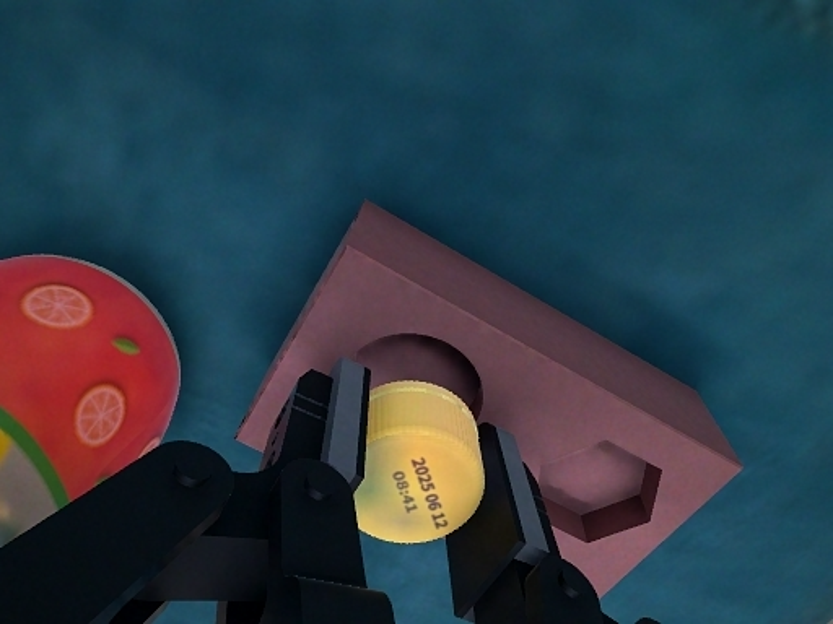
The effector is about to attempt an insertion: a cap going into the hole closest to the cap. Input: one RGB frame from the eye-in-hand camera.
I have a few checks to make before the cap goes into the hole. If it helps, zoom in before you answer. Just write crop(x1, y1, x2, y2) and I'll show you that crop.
crop(240, 220, 550, 530)
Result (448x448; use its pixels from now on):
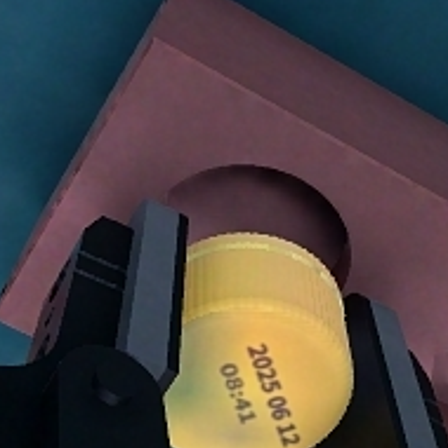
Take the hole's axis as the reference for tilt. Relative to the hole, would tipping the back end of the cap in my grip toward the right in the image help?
No
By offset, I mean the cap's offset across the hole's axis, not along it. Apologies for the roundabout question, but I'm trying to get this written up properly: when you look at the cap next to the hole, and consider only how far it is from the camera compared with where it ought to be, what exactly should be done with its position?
Move it closer to the camera
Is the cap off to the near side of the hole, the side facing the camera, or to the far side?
far
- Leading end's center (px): [242, 316]
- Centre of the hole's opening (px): [245, 256]
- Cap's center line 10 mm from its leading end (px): [244, 360]
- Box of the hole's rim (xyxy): [141, 164, 351, 339]
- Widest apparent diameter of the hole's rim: 210 px
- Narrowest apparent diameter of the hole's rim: 173 px
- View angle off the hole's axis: 35°
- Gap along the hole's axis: 12.9 mm
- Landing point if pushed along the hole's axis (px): [247, 267]
